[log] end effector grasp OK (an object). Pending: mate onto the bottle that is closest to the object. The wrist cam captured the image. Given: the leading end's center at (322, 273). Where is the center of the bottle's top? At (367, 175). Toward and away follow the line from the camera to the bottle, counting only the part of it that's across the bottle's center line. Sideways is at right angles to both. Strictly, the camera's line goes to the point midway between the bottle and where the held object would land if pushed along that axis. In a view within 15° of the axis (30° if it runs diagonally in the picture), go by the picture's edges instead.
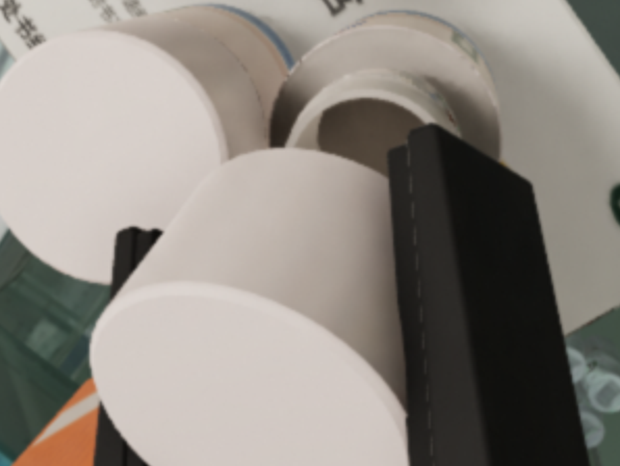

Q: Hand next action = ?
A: Swing the object's rear end 2° right and 25° towards the camera, pivoting on its leading end. Shift the object 10 mm towards the camera. Then guide it straight on.
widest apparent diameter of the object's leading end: 306 px
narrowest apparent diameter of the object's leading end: 212 px
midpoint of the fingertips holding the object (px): (312, 212)
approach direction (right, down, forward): [0.20, -0.22, 0.95]
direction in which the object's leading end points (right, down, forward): [0.37, -0.55, 0.75]
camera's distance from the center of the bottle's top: 14.4 cm
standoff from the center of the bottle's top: 18 mm
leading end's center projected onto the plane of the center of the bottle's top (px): (341, 233)
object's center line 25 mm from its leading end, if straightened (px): (286, 350)
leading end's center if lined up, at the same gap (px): (351, 209)
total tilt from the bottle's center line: 25°
